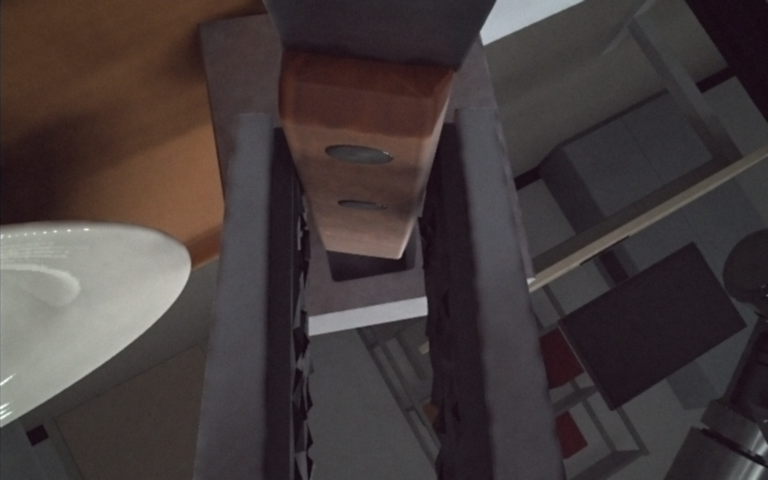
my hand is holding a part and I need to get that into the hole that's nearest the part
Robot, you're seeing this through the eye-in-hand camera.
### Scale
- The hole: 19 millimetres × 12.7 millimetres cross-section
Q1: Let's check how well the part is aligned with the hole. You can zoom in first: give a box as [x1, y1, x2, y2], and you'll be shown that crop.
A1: [220, 110, 470, 360]
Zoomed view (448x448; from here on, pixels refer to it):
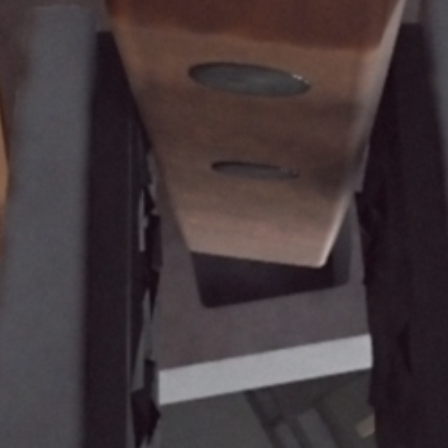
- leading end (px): (266, 216)
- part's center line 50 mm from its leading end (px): (267, 127)
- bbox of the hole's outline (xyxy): [184, 179, 351, 308]
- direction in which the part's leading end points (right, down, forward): [-0.02, 0.12, 0.99]
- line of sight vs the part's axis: 7°
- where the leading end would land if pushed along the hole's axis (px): (259, 246)
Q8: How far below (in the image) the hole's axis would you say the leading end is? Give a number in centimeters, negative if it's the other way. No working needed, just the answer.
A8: +0.05
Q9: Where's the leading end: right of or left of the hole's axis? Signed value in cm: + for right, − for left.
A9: -0.16
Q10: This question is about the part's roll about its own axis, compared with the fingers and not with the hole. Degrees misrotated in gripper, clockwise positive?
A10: +9°
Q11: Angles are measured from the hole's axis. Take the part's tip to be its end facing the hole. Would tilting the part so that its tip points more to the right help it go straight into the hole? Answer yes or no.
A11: no
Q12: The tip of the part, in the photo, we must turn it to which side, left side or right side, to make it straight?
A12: left
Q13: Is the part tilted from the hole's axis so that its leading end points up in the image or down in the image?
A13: up
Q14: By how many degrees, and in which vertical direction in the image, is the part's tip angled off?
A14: 6° up
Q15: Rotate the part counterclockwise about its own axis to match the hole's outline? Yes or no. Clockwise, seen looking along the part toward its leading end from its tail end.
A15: yes
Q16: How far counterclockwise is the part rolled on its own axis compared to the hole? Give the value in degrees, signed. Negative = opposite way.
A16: -17
